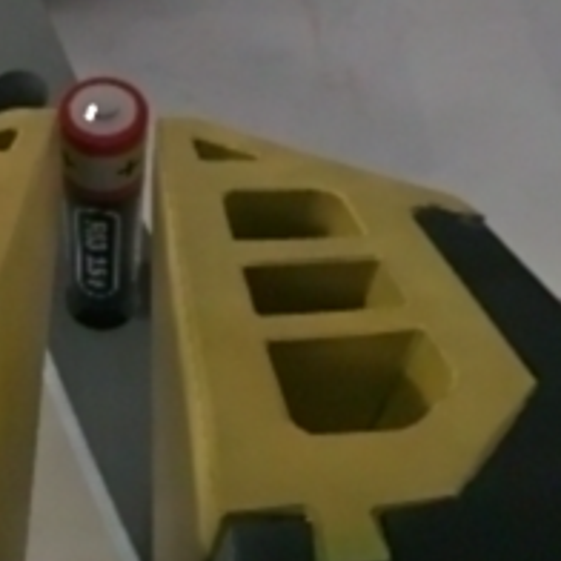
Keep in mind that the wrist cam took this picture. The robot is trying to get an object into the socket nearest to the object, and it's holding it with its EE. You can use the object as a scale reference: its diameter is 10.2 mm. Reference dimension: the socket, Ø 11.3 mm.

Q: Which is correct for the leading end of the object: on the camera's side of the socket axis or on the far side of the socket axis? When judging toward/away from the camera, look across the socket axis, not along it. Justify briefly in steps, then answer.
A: Leading end at (103, 282), socket at (101, 298)
Gap along the axis ≈ 3.0 mm
Pushed straight in, it lands at (102, 289)
Its miss has a component of 8.8 px away from the camera
Scale that way ≈ 5.78 px/mm
Offset = 8.8 / 5.78 = 1.5 mm
Answer: far side
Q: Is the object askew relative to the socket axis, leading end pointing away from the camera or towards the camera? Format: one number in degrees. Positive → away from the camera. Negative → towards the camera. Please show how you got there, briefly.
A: Leading end at (103, 282)
30 mm back along its center line: (103, 175)
If it were straight, that would be at (108, 190)
The difference has a component of 14.4 px away from the camera
At about 6.96 px/mm, that's 14.4 / 6.96 = 2.1 mm
Its tail end leans asin(2.1 / 30) = 4° that way, so its leading end points towards the camera
Answer: -4
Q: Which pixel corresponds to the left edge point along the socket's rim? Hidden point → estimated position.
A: (64, 295)
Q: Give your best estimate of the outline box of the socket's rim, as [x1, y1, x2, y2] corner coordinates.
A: [64, 266, 138, 331]
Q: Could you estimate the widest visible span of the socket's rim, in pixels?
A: 74 px
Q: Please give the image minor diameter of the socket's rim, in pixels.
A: 65 px
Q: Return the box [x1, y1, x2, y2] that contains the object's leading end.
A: [69, 253, 137, 311]
